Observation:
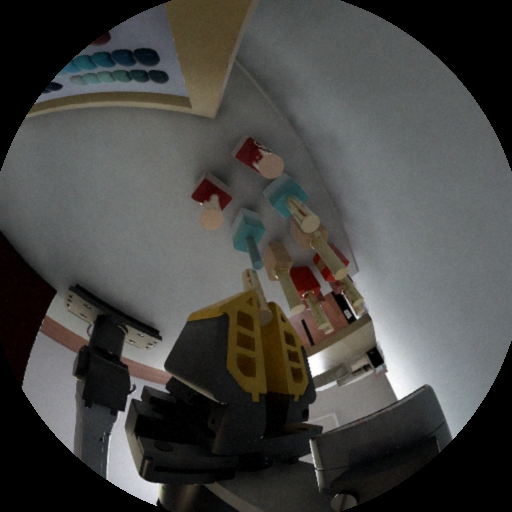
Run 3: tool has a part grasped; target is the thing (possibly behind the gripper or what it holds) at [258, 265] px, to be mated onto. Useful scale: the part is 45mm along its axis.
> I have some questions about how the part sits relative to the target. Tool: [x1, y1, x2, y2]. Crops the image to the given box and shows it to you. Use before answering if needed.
[200, 220, 300, 320]
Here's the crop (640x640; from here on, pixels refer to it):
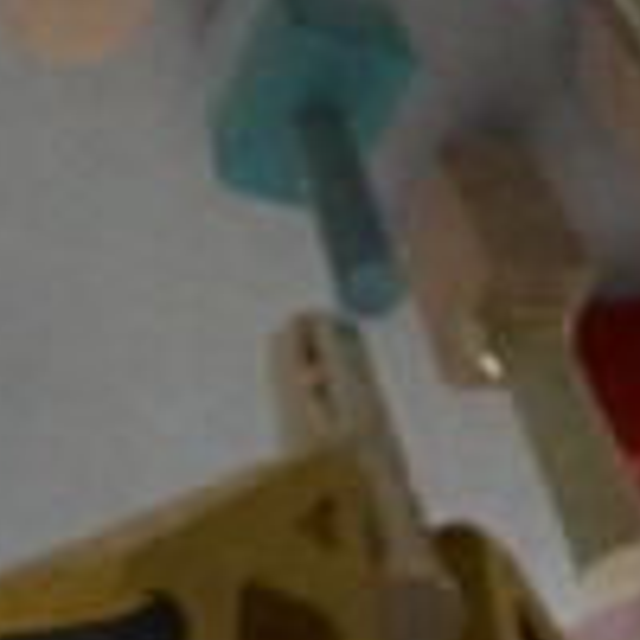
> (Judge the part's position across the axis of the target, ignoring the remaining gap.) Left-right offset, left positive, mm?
9 mm
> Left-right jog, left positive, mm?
-9 mm
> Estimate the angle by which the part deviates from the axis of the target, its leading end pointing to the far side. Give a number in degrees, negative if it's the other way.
+8
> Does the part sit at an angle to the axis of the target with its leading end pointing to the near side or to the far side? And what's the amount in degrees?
8° to the far side
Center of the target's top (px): [372, 291]
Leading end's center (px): [314, 353]
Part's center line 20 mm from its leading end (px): [342, 460]
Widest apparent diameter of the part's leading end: 103 px
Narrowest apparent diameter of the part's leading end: 82 px
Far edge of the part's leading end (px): [327, 392]
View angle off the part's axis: 37°
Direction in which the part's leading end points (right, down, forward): [-0.18, -0.49, 0.85]
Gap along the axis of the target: 6 mm
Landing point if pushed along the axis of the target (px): [307, 322]
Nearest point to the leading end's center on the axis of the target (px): [381, 322]
